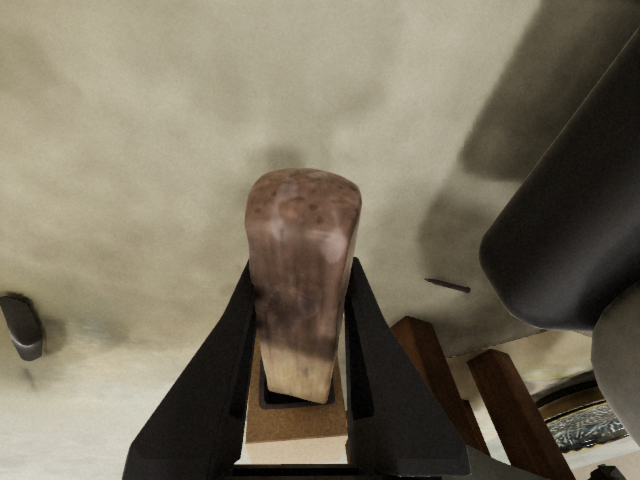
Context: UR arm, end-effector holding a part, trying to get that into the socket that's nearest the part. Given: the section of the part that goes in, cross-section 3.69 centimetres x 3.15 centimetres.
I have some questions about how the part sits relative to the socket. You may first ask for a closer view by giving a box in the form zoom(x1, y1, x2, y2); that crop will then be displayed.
zoom(170, 190, 420, 440)
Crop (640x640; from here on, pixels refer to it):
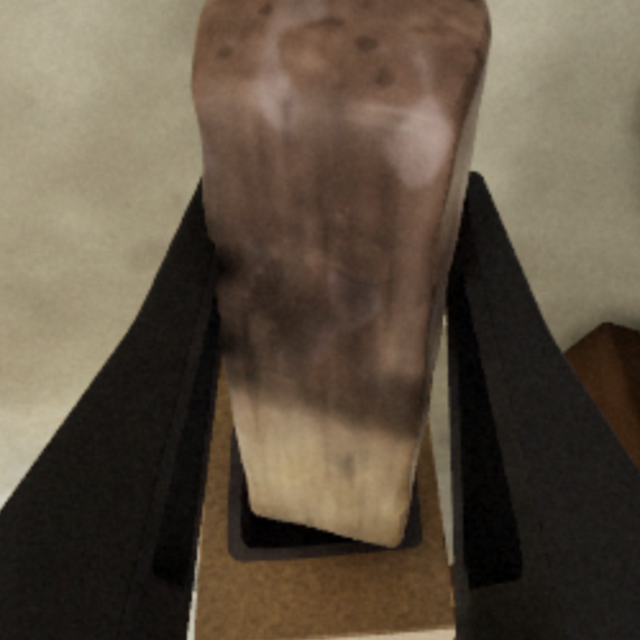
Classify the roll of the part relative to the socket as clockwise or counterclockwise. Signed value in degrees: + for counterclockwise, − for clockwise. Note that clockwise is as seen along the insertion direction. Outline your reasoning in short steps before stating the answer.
Across its leading end, its midline runs from [268, 451] to [411, 486]
Matched to the socket, that would run from [264, 473] to [412, 463]
So it's rolled about 18° clockwise
Answer: -18
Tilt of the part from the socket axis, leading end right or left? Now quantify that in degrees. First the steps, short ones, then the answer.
Leading end at [339, 468]
50 mm back along its center line: [340, 370]
If it were straight, that would be at [344, 357]
The difference has a component of 4.0 px left
At about 5.0 px/mm, that's 4.0 / 5.0 = 0.8 mm
Its rear end leans asin(0.8 / 50) = 1° that way, so its leading end points right
Answer: 1 deg right
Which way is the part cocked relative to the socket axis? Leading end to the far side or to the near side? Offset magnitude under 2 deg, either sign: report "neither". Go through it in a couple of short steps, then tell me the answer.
Leading end at [339, 468]
50 mm back along its center line: [340, 370]
If it were straight, that would be at [344, 357]
The difference has a component of 12.4 px to the near side
At about 4.45 px/mm, that's 12.4 / 4.45 = 2.8 mm
Its rear end leans asin(2.8 / 50) = 3° that way, so its leading end points to the far side
Answer: Far side
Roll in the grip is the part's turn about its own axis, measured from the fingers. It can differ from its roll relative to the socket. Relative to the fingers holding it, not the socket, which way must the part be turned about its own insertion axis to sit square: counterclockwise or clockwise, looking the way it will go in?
Counterclockwise
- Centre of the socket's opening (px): [323, 472]
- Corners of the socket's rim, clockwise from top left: [244, 412], [396, 404], [410, 538], [239, 550]
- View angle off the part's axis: 21 deg
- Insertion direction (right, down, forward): [-0.06, 0.72, 0.69]
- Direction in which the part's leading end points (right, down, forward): [-0.04, 0.68, 0.73]
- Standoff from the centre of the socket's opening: 2.2 mm
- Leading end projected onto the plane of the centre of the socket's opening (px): [339, 472]
